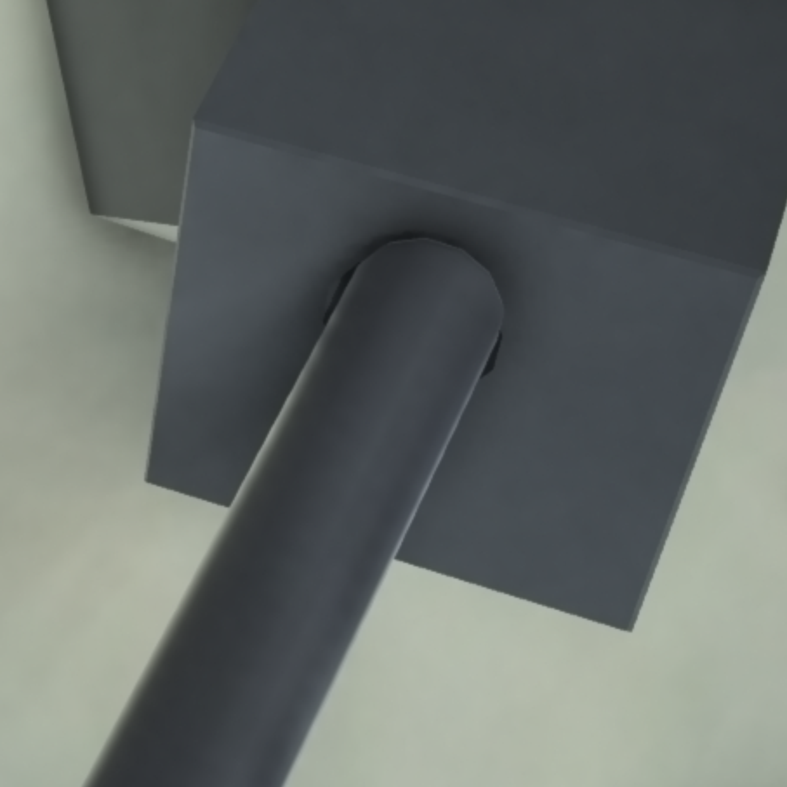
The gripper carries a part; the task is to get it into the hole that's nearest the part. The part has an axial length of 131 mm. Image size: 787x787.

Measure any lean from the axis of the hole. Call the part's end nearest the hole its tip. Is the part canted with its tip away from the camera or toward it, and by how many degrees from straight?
Tip toward the camera, 2°

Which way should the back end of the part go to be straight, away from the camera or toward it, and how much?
Toward the camera, 2 degrees.

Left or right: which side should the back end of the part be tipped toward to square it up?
Right

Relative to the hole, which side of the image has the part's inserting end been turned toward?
Right

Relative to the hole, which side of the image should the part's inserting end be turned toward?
Left

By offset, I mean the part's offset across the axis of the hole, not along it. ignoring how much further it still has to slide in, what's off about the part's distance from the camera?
it's too close

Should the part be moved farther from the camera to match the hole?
Yes
